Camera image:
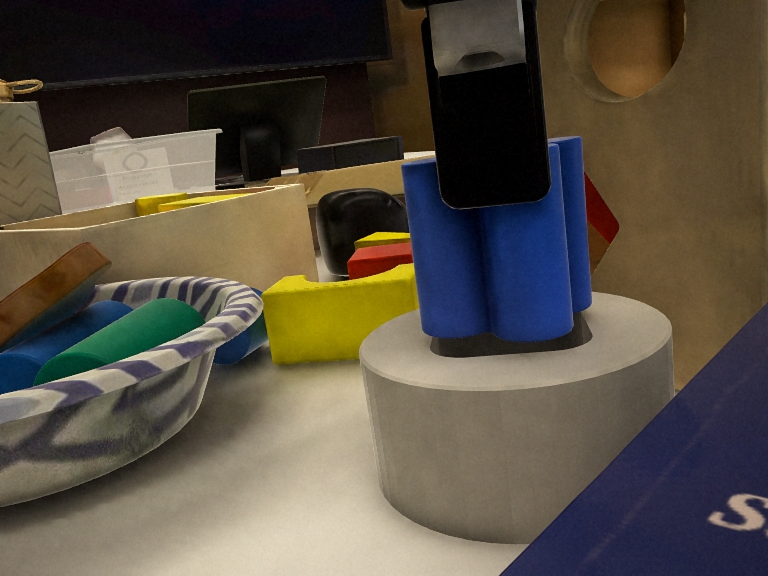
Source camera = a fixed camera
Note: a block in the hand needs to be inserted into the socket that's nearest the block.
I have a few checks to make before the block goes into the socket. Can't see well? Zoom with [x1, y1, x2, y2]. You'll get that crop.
[400, 120, 720, 440]
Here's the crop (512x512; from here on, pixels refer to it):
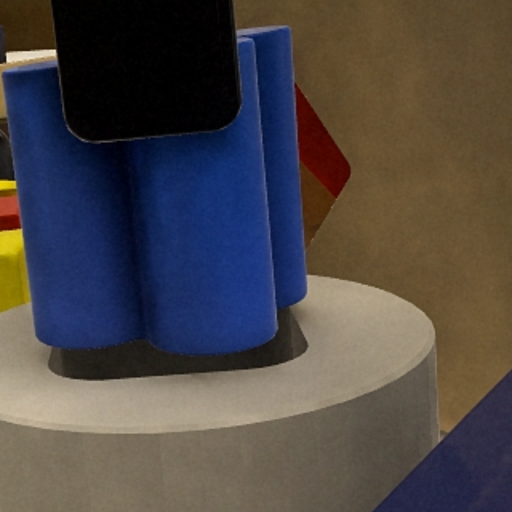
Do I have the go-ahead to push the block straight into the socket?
Not yet. Twist the block 22° counterclockwise, as seen from its back end. Then slide it straight in.
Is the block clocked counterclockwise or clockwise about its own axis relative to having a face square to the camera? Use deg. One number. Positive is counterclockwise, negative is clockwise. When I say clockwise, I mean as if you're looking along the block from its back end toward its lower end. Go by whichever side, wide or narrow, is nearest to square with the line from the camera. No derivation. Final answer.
-22
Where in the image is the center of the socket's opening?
(173, 334)
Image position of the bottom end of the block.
(172, 313)
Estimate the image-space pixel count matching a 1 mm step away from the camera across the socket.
2.0
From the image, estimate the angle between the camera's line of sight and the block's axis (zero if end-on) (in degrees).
72°
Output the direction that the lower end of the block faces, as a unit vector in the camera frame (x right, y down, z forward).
[0.14, 0.96, 0.24]
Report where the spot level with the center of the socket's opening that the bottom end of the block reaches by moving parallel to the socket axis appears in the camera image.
(175, 333)
